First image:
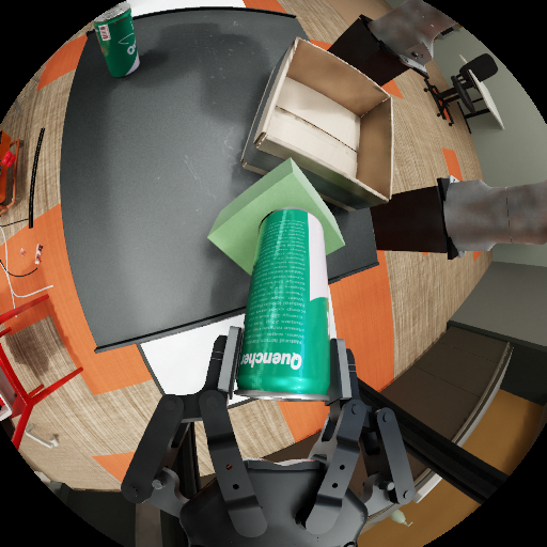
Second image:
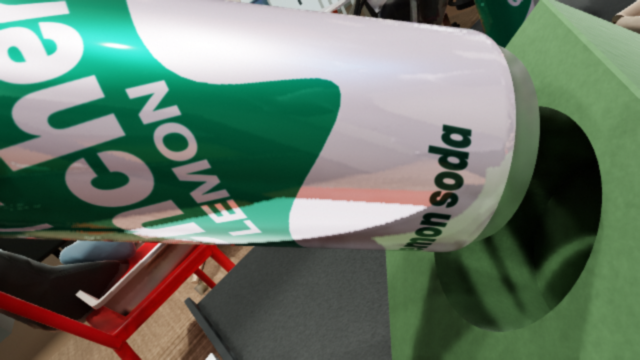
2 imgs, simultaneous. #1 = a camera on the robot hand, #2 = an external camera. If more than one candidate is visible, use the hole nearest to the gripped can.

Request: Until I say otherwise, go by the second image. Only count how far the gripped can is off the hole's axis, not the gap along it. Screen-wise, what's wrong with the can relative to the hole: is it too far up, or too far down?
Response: It's too far up on the screen.
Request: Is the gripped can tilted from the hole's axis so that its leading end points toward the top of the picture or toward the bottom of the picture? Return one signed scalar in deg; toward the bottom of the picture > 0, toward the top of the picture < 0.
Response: -12
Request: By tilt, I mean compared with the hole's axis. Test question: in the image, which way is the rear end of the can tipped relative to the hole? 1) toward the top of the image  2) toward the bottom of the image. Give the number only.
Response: 2
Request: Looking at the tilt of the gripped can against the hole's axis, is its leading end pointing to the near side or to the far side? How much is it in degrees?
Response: 0°
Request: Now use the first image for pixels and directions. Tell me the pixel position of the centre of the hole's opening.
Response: [288, 235]
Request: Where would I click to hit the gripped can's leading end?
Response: [291, 227]
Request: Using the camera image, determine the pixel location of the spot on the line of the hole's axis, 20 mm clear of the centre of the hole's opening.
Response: [288, 247]
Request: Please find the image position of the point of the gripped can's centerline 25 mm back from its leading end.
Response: [290, 249]
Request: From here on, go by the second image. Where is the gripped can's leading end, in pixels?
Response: [472, 146]
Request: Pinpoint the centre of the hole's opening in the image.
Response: [493, 213]
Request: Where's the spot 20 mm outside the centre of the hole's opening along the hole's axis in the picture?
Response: [423, 194]
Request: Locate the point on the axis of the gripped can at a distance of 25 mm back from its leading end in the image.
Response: [375, 139]
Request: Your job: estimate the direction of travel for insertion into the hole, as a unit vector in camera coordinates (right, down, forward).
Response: [0.95, 0.26, 0.16]
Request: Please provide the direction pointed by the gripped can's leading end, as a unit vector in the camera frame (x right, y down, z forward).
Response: [0.99, 0.06, 0.12]
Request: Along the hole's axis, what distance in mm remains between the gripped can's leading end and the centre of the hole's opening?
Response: 11 mm
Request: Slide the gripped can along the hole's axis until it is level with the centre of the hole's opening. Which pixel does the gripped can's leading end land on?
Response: [510, 158]
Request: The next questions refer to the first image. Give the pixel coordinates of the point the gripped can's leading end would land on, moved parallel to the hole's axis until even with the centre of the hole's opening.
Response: [291, 221]
